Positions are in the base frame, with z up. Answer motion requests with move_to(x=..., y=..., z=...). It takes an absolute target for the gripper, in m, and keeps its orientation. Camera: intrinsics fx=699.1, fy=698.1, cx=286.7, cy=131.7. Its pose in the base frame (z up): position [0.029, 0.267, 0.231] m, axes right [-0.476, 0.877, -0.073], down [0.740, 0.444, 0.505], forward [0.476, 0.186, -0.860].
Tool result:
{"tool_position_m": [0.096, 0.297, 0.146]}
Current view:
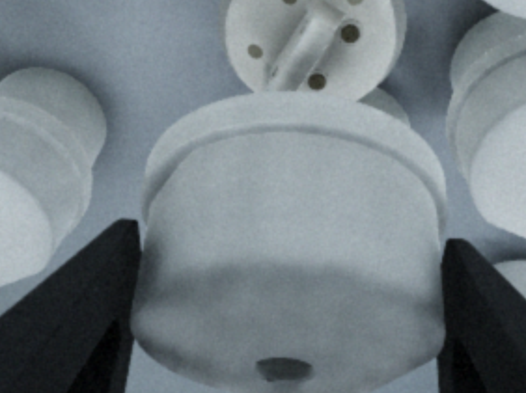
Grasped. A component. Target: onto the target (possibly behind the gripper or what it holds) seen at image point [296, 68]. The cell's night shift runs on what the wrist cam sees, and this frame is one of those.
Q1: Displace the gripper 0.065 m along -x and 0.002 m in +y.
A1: move_to(x=0.031, y=0.299, z=0.146)
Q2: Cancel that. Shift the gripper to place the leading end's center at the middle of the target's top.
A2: move_to(x=0.095, y=0.294, z=0.101)
